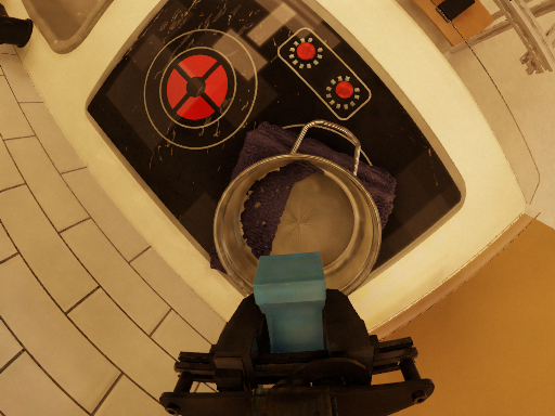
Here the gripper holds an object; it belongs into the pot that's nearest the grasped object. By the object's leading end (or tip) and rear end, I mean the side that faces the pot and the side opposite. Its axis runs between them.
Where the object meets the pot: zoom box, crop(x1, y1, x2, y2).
crop(170, 86, 500, 416)
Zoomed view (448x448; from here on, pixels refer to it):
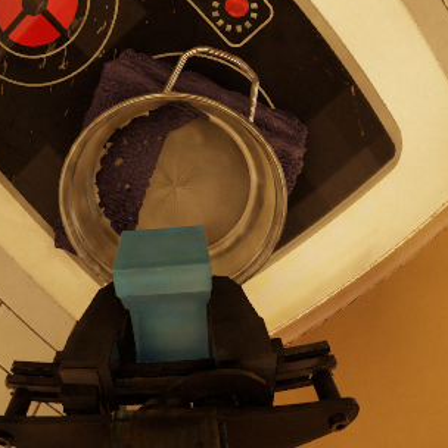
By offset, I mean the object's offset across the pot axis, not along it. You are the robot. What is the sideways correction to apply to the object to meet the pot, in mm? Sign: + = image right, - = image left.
-5 mm
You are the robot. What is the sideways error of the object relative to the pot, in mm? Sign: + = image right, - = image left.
+5 mm
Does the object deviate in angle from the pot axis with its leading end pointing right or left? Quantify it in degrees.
left, 4°
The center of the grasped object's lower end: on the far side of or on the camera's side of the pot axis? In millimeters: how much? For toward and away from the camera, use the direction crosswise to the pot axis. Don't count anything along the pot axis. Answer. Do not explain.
far side, 26 mm
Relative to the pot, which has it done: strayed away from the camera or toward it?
away
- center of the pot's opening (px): (170, 211)
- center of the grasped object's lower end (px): (169, 298)
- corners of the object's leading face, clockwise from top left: (121, 230), (203, 224), (208, 352), (141, 356)
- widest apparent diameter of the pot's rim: 221 px
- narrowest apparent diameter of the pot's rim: 202 px
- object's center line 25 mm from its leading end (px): (169, 340)
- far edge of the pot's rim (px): (157, 301)
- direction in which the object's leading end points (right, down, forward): [0.05, -0.27, 0.96]
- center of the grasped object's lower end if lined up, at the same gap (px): (165, 238)
